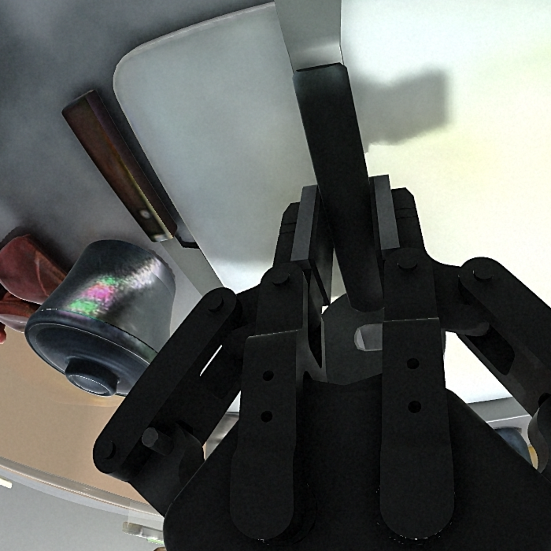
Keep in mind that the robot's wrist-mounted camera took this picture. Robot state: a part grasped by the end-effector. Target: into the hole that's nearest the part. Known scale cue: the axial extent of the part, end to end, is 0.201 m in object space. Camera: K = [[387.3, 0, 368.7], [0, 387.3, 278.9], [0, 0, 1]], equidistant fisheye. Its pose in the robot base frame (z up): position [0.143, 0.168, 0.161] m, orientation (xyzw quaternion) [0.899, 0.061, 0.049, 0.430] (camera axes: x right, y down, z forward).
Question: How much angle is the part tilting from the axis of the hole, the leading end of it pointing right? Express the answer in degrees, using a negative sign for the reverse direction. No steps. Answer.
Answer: 0.6
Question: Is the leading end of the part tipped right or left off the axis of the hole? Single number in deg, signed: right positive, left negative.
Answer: 0.6
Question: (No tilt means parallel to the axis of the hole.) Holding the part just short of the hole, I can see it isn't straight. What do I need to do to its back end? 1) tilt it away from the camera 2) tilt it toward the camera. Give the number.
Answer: 2
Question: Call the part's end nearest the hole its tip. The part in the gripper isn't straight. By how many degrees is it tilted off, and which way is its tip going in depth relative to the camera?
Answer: 4.1°, tip toward the camera
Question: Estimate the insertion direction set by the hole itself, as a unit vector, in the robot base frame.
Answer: [0.27, -0.96, 0.00]
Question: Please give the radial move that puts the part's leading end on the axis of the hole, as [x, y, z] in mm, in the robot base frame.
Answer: [1.3, 0.4, 8.2]
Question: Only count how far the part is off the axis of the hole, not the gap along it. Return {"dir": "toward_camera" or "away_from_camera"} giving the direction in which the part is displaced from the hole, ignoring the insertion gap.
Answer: {"dir": "away_from_camera"}
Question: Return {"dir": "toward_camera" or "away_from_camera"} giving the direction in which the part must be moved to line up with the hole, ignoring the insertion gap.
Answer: {"dir": "toward_camera"}
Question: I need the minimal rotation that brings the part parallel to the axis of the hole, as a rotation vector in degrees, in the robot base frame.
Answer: [4, 1, -1]
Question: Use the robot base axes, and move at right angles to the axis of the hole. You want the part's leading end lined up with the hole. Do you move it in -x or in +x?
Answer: +x
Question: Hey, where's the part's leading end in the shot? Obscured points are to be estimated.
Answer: (370, 305)
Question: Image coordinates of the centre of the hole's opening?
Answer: (377, 336)
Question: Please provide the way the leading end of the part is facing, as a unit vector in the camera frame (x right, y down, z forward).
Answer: [0.14, 0.67, 0.73]
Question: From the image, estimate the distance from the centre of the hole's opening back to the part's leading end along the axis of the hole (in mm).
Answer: 13.2
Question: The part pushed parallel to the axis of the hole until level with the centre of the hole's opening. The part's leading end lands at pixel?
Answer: (374, 321)
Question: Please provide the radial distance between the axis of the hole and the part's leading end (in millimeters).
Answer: 8.3
